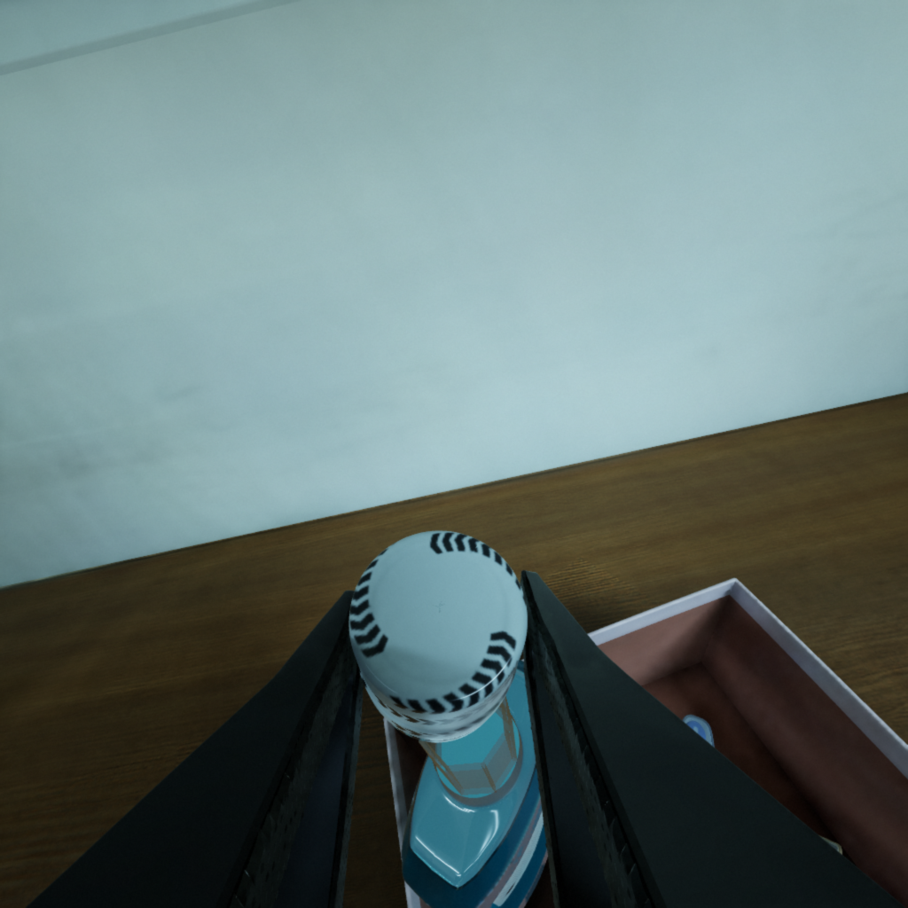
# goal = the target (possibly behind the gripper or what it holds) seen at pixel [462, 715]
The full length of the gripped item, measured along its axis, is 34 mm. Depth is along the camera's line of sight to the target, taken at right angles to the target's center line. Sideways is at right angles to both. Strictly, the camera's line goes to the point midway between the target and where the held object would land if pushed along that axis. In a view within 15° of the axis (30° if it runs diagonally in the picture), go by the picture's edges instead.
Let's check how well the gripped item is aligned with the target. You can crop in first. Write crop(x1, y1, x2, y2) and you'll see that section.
crop(230, 500, 600, 870)
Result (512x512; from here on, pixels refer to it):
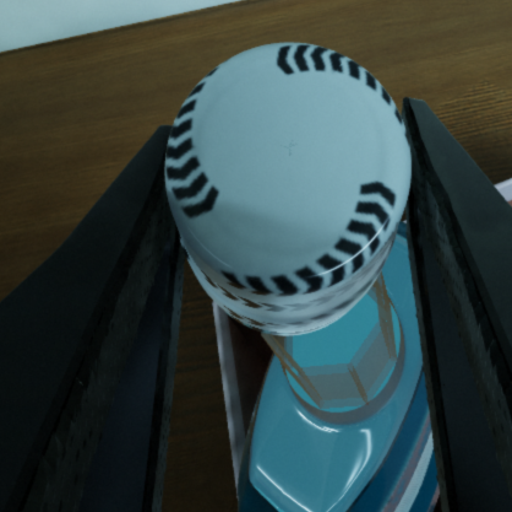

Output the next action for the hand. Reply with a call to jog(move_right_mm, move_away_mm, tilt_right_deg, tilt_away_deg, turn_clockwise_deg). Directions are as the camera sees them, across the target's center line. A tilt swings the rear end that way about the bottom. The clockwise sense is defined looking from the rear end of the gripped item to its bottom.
jog(-0.4, -2.1, -6, 14, 0)
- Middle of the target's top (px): (321, 298)
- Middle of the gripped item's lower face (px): (288, 220)
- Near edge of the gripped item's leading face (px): (332, 323)
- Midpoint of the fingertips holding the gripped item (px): (292, 142)
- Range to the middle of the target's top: 13.5 cm
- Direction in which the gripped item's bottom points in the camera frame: [-0.03, 0.65, 0.76]
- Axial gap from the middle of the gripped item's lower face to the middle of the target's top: 30.7 mm
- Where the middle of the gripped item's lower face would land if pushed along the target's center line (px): (318, 287)
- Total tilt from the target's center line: 16 deg
